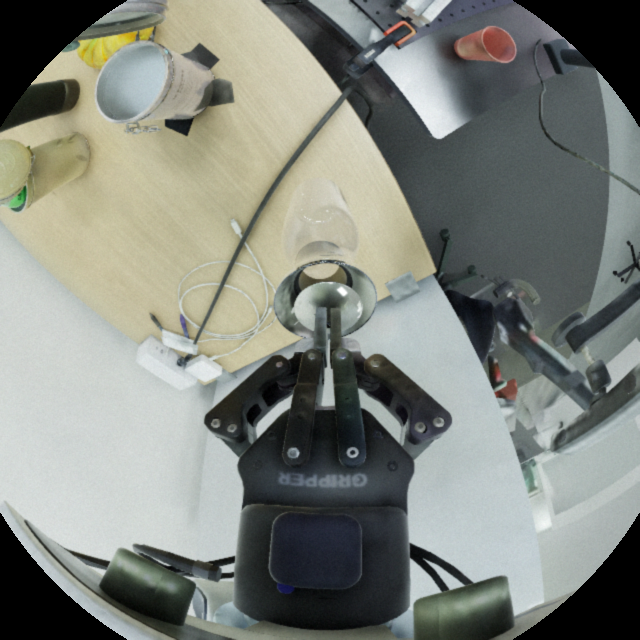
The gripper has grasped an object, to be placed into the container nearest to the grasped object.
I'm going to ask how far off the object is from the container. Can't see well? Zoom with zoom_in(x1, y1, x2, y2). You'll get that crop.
zoom_in(210, 190, 430, 410)
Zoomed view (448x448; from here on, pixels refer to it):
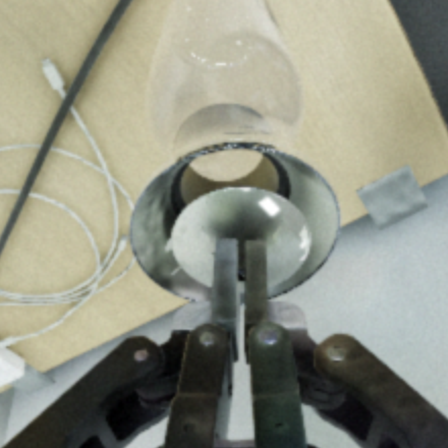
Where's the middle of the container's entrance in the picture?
(237, 235)
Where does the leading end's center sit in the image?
(240, 231)
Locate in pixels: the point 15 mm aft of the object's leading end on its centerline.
(241, 259)
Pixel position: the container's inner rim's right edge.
(338, 225)
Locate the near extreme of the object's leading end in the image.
(235, 183)
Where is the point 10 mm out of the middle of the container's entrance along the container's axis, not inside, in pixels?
(239, 253)
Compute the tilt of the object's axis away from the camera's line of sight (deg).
40
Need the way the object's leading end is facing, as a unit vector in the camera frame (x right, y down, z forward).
[0.01, -0.70, 0.72]
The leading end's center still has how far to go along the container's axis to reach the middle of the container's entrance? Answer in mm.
2 mm
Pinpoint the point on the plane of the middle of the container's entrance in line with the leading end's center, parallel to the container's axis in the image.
(240, 227)
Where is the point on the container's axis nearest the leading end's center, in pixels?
(237, 240)
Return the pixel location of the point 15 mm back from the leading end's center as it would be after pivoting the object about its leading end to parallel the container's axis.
(244, 259)
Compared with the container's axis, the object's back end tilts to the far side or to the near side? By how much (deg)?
1 deg to the near side
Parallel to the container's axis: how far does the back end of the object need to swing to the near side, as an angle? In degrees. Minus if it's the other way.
-1
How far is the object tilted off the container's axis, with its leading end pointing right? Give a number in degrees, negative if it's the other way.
4
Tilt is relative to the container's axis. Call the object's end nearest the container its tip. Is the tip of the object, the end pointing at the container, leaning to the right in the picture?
Yes
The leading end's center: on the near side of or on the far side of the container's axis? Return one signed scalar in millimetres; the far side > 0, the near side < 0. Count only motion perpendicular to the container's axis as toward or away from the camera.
-4
